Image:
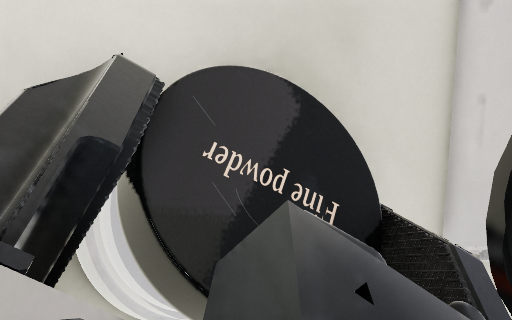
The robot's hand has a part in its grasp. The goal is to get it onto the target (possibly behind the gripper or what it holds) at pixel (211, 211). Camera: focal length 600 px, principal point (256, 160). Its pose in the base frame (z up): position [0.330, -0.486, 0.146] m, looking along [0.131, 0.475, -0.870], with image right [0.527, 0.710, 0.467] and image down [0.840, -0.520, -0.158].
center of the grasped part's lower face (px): (243, 206)
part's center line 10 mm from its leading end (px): (269, 186)
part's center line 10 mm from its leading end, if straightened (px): (267, 201)
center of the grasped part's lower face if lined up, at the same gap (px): (243, 204)
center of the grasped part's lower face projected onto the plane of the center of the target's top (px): (210, 213)
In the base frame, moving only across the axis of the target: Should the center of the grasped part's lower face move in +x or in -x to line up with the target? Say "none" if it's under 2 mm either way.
none
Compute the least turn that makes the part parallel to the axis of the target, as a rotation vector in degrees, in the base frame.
[13, 12, 0]
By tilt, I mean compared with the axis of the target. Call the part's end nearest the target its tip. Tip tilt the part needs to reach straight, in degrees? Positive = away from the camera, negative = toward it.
+7°
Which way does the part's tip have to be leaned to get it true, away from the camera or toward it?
Away
